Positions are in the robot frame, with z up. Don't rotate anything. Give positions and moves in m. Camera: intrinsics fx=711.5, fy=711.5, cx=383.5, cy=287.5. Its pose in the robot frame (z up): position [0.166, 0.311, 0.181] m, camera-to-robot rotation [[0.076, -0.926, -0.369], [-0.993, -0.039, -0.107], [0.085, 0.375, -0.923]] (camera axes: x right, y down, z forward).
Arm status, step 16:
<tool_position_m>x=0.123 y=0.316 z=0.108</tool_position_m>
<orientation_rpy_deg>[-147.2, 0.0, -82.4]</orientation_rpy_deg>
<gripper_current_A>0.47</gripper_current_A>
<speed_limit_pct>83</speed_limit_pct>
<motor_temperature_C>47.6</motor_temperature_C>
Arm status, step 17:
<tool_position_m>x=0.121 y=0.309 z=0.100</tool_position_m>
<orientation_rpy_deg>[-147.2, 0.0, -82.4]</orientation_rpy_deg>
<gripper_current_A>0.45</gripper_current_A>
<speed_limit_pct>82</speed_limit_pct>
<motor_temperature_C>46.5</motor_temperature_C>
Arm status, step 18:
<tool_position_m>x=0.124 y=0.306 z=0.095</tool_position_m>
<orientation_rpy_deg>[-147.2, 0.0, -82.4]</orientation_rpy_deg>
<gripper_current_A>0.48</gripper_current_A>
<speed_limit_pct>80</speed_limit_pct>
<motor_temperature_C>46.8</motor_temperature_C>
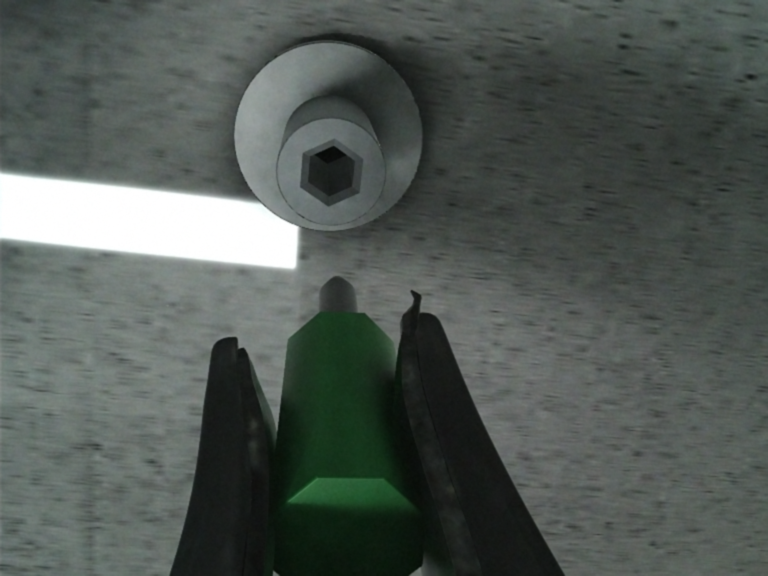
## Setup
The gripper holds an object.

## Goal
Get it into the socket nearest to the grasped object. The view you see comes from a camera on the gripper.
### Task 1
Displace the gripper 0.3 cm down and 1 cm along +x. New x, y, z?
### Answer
x=0.134 y=0.306 z=0.092
